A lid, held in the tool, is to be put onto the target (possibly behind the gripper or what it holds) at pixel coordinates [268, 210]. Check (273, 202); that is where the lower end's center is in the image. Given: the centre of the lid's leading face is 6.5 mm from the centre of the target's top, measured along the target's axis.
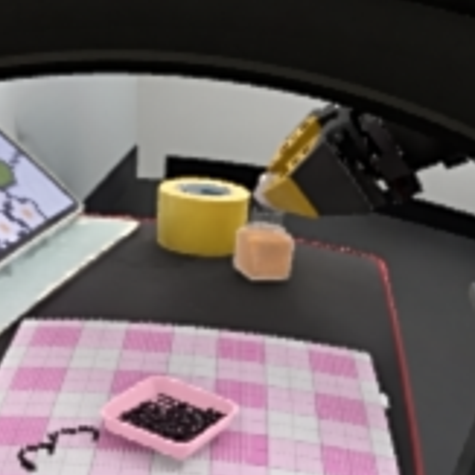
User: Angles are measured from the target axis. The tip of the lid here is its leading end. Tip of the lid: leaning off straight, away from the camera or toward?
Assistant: Away

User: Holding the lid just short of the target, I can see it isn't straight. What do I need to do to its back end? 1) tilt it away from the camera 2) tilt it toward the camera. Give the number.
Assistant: 1

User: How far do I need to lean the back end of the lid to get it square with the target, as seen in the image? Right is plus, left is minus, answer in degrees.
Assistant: -13°

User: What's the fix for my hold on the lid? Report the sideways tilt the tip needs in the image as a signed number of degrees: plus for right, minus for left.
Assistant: 13°

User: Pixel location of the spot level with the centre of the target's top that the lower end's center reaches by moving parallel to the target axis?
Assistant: (272, 209)

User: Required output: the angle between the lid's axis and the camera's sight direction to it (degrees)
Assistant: 68 deg

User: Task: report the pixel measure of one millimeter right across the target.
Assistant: 1.5
